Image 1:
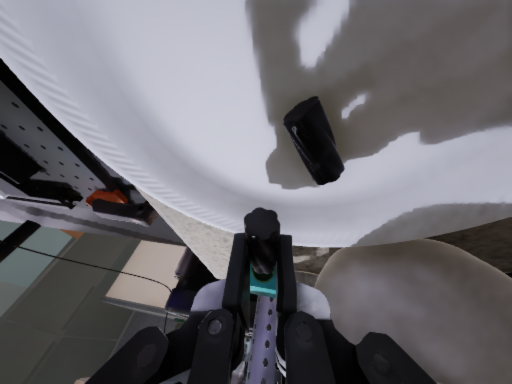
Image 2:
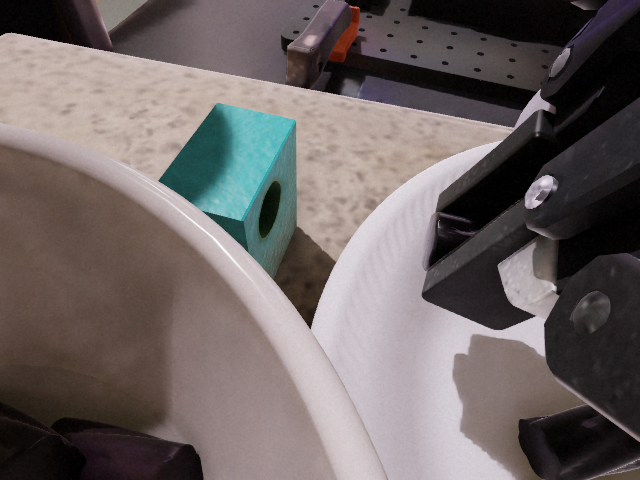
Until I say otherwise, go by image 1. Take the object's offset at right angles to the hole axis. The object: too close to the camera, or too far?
Too close

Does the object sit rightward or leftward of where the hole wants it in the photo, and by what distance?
Rightward, 1.3 mm

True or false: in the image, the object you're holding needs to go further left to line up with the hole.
True

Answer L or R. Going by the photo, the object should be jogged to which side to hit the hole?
L

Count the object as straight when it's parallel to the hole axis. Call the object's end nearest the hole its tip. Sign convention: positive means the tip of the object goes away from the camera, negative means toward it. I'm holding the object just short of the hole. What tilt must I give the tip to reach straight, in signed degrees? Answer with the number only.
2

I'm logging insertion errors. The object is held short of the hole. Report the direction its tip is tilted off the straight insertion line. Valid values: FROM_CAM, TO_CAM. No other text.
TO_CAM

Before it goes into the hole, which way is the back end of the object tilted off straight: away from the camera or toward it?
The back end is tilted 2° away from the camera.
